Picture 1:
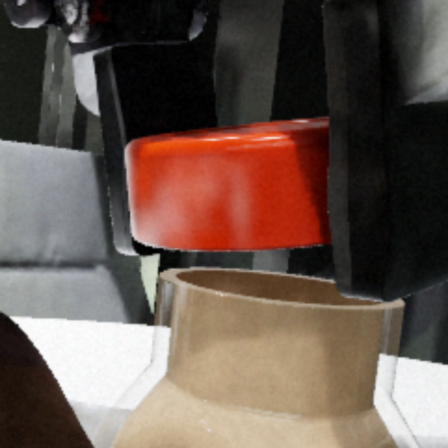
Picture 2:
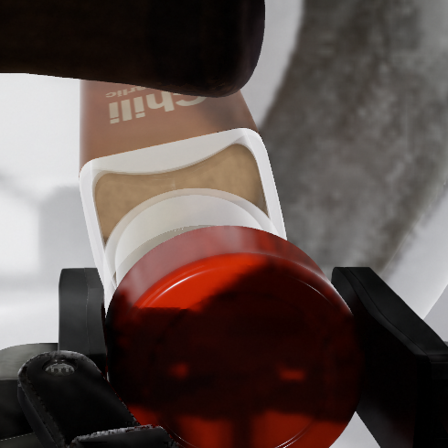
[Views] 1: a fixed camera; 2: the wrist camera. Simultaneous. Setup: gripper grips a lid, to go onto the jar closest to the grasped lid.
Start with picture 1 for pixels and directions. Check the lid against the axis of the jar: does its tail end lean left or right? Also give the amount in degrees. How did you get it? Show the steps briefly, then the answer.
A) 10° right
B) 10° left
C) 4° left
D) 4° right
Leading end at (270, 223)
10 mm back along its center line: (266, 160)
If it were straight, that would be at (277, 160)
The difference has a component of 11.0 px left
At about 6.44 px/mm, that's 11.0 / 6.44 = 1.7 mm
Its tail end leans asin(1.7 / 10) = 10° that way, so its leading end points right
Final answer: B
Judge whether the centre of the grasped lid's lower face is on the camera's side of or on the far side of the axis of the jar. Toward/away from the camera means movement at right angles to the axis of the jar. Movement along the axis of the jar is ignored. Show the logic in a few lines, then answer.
Picture 1: leading end at (270, 223), jar at (278, 284)
Picture 2: leading end at (221, 335), jar at (201, 307)
Let g be the gap along the axis, d the offset away from picture 1's camera, and s the offset to the right in picture 1
s ≈ -2.3 mm
In picture 1 it looks 9.6 mm out along the axis: 0.99 g + 0.13 d = 9.6
In picture 2 it looks 5.6 mm out along the axis: 0.61 g + 0.67 d + 0.42 s = 5.6
Solving: g = 9.6 mm, d = 1.1 mm
Final answer: Far side
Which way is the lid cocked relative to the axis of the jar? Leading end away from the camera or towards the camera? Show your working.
If it were straight, the lid would be seen about 87° from end-on
It's seen about 81° from end-on
Its tail end leans 87 - 81 = 6° towards the camera, so its leading end points away from the camera
Final answer: Away
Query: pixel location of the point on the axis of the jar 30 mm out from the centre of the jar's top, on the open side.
(300, 93)
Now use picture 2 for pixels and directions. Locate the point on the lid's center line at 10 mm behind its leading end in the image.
(232, 362)
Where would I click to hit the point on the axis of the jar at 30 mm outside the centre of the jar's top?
(224, 419)
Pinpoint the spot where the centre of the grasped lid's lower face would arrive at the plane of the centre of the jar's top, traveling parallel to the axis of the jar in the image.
(213, 303)
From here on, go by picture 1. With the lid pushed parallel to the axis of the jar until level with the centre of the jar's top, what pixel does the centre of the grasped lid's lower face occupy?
(263, 282)
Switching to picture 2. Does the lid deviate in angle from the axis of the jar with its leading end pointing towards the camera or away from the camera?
Away
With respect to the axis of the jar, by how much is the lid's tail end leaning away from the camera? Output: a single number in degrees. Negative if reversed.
-11
